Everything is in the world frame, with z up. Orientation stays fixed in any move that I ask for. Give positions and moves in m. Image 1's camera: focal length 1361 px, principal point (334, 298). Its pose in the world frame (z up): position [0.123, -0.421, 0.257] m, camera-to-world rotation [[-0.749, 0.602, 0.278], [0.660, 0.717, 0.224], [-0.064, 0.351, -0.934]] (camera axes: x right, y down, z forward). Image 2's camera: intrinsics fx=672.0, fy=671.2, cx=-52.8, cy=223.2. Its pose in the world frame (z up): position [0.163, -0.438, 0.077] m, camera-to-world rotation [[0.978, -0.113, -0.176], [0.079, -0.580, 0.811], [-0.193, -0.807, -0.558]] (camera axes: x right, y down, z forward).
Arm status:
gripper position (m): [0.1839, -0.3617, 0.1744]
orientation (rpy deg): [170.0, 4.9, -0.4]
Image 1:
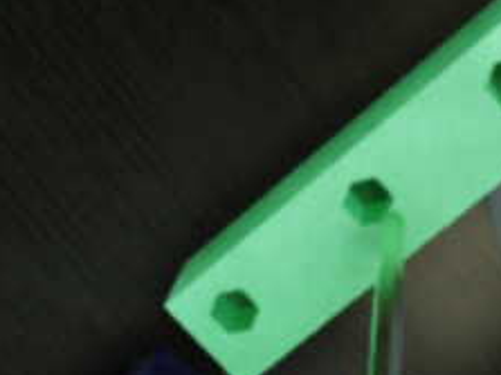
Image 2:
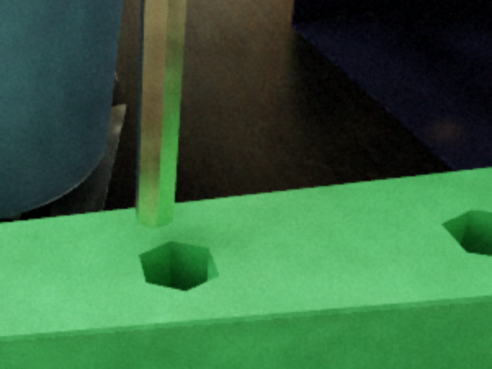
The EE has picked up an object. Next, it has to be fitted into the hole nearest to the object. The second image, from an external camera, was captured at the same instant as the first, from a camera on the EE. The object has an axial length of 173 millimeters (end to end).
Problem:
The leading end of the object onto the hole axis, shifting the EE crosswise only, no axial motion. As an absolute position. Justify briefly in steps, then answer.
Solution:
Now at [0.1839, -0.3617, 0.1744]
Move by [0.0019, -0.0047, 0.0000]
x: 0.1839 + 0.0019 = 0.1858
y: -0.3617 - 0.0047 = -0.3664
z: 0.1744 + 0.0000 = 0.1744
Answer: [0.1858, -0.3664, 0.1744]
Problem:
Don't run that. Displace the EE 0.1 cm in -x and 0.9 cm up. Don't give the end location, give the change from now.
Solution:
[-0.0010, 0.0000, 0.0090]
